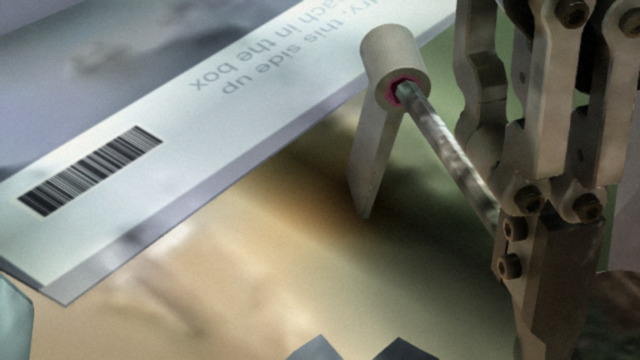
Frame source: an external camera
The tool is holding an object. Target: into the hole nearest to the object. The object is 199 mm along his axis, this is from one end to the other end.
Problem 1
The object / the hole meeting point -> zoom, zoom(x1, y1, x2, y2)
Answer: zoom(330, 10, 480, 160)
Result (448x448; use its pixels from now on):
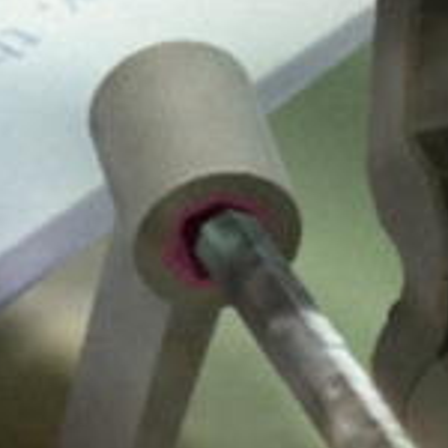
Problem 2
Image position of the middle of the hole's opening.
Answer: [218, 241]
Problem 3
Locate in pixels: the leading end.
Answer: [227, 237]
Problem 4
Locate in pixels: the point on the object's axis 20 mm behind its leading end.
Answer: [305, 365]
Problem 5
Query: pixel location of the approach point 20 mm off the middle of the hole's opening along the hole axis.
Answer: [264, 372]
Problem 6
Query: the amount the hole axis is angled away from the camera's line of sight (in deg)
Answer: 39 deg
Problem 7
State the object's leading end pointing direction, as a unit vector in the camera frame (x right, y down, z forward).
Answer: [-0.32, -0.62, 0.72]
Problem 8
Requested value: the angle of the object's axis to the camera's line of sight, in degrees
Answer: 43 deg
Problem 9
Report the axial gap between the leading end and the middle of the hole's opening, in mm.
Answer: 5 mm
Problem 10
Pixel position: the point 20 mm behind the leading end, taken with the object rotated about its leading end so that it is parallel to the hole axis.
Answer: [275, 369]
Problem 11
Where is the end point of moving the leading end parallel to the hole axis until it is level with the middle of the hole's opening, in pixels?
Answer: [216, 205]
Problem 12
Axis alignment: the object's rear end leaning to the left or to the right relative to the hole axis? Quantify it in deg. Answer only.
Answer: right, 8 deg
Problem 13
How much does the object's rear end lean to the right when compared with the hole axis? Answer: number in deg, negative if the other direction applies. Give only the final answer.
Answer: 8
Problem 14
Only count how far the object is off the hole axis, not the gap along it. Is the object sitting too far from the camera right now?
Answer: No
